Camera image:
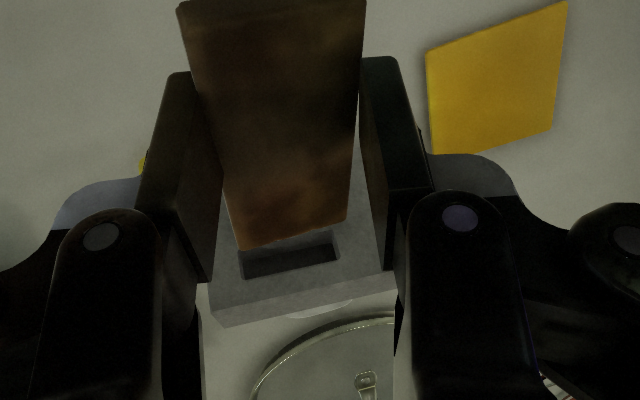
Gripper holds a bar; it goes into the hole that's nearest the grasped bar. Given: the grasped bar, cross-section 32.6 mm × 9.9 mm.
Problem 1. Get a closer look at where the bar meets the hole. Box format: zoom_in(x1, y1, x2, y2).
zoom_in(110, 0, 480, 370)
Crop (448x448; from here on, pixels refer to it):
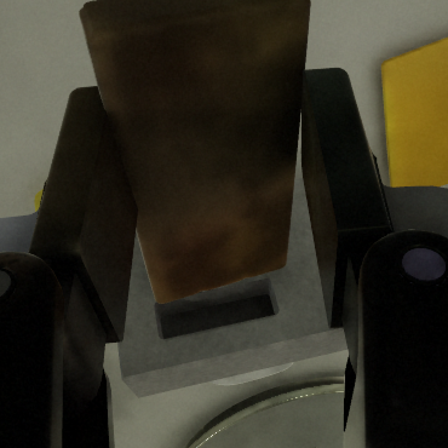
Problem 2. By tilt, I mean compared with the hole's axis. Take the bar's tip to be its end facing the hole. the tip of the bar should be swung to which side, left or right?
right
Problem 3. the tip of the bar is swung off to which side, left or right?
left
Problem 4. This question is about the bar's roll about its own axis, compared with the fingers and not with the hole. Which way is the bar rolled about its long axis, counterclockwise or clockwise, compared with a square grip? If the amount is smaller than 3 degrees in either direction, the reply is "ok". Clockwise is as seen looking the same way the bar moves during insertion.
Counterclockwise
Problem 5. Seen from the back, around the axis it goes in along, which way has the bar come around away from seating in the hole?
Counterclockwise
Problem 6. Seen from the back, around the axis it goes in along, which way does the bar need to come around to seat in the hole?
Clockwise
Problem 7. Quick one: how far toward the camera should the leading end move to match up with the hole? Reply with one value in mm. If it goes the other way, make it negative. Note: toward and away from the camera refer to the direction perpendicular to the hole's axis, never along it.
0
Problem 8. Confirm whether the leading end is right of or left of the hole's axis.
Right
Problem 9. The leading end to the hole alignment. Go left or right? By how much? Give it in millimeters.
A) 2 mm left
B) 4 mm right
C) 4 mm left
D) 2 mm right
A
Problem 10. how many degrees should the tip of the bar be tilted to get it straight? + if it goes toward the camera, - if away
-10.3°
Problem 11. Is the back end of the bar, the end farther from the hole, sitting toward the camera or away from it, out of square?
Away from it
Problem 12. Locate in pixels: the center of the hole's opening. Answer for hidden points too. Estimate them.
(216, 308)
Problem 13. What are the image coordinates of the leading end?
(218, 271)
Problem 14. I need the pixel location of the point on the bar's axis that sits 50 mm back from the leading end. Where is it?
(203, 100)
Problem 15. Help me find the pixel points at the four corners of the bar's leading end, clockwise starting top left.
(147, 274), (273, 238), (288, 268), (157, 307)
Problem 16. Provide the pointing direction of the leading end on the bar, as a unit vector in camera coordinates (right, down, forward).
[-0.01, 0.62, 0.79]
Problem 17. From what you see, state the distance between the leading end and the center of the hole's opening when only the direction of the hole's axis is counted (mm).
23 mm
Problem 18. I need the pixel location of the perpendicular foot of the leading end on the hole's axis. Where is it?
(211, 273)
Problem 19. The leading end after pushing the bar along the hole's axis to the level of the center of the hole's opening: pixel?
(222, 305)
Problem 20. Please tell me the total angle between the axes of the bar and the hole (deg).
10.4 degrees
